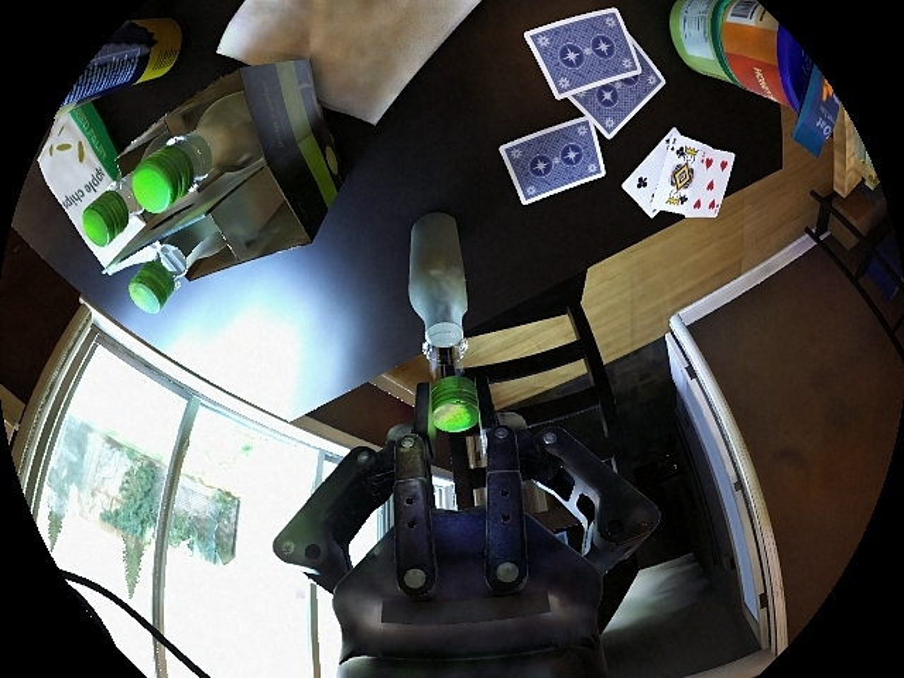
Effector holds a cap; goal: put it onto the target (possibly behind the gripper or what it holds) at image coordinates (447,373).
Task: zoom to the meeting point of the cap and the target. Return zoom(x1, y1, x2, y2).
zoom(390, 280, 540, 430)
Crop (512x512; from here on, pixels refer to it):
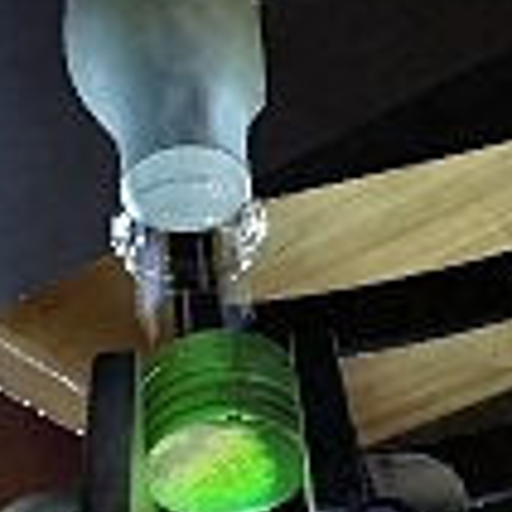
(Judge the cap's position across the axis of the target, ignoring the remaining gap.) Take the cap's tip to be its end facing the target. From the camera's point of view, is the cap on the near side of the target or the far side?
The near side.
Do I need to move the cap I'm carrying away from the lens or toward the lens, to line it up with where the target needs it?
I need to move it away from the lens.
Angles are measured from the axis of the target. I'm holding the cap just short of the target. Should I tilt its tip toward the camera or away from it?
Toward the camera.
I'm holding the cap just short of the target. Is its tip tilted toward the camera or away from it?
Away from the camera.
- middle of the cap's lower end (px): (217, 385)
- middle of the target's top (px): (196, 320)
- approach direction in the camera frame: [-0.08, -0.76, 0.65]
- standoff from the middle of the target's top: 21 mm
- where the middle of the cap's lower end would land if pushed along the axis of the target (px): (207, 277)
